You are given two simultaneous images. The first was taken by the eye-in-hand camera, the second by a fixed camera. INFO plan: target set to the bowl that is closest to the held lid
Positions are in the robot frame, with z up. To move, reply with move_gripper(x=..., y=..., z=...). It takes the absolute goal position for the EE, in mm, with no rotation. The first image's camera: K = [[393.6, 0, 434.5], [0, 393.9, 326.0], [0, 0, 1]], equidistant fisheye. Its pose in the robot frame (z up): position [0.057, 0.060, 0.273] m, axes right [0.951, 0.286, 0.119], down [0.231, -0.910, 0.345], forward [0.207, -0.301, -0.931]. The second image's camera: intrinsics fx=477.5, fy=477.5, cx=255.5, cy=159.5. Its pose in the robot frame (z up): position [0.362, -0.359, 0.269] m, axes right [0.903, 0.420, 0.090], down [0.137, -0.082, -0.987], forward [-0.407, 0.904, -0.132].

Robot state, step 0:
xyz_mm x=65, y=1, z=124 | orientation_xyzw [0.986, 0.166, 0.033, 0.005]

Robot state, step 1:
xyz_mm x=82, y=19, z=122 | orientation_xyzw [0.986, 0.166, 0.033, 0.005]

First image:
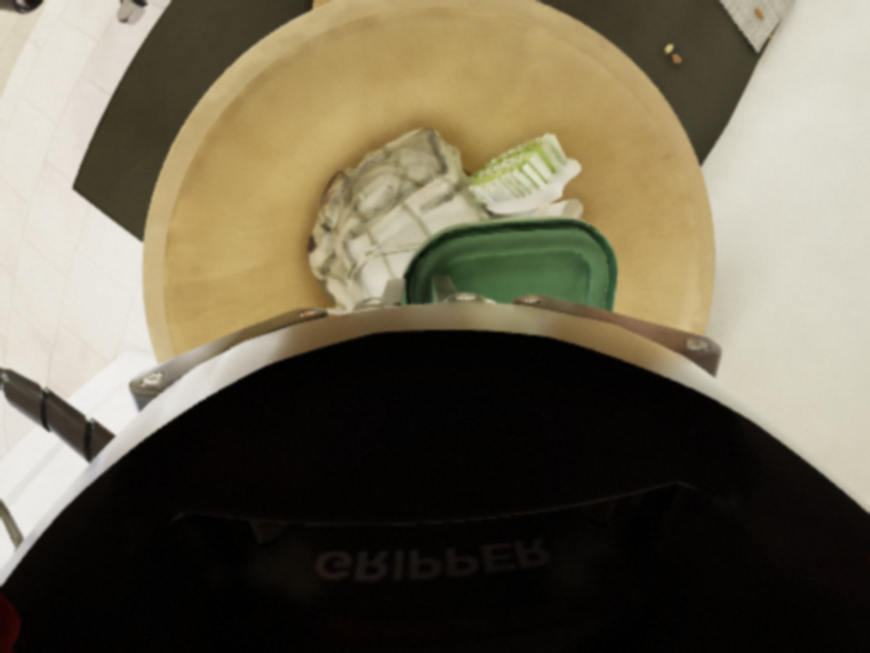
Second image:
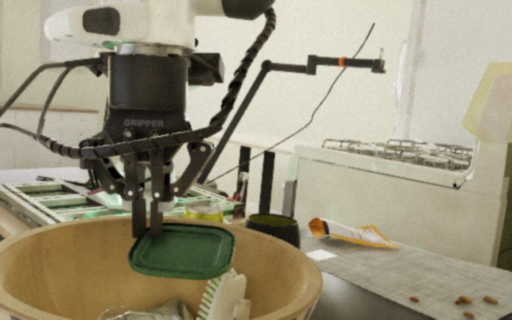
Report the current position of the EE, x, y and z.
x=82, y=19, z=122
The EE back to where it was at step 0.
move_gripper(x=65, y=1, z=124)
